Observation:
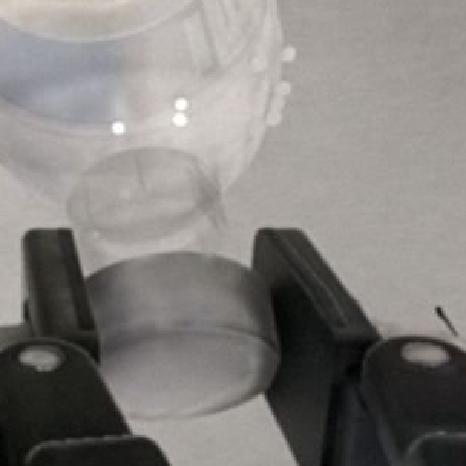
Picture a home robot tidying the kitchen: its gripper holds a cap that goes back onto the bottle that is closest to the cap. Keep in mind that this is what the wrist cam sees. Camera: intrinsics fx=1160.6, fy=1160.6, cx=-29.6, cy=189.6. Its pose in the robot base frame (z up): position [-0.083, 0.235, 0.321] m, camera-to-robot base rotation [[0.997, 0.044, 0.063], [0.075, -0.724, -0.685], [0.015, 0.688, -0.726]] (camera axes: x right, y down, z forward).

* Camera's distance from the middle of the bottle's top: 18.4 cm
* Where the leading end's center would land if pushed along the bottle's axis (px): [149, 224]
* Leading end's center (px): [164, 303]
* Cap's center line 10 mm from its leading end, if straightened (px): [174, 358]
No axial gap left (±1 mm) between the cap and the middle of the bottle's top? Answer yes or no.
No
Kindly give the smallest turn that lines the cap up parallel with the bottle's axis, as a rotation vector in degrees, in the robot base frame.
[-11, -1, 0]
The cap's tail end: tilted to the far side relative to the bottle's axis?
Yes
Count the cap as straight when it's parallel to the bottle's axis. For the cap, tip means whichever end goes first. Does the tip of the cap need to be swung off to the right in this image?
No.
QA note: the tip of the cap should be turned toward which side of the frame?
Left
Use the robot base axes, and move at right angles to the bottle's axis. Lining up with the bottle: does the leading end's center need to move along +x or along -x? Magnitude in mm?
0.9 mm +x
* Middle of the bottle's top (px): [150, 244]
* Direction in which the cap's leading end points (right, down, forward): [-0.02, -0.81, 0.58]
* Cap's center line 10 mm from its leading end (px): [172, 366]
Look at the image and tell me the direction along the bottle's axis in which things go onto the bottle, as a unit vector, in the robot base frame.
[0.00, 0.00, -1.00]
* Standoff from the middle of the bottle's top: 16.1 mm
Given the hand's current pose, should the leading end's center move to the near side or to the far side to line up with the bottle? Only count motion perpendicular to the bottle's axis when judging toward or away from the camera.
Far side
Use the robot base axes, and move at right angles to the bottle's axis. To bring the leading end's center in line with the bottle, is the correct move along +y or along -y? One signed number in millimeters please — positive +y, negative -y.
-4.4
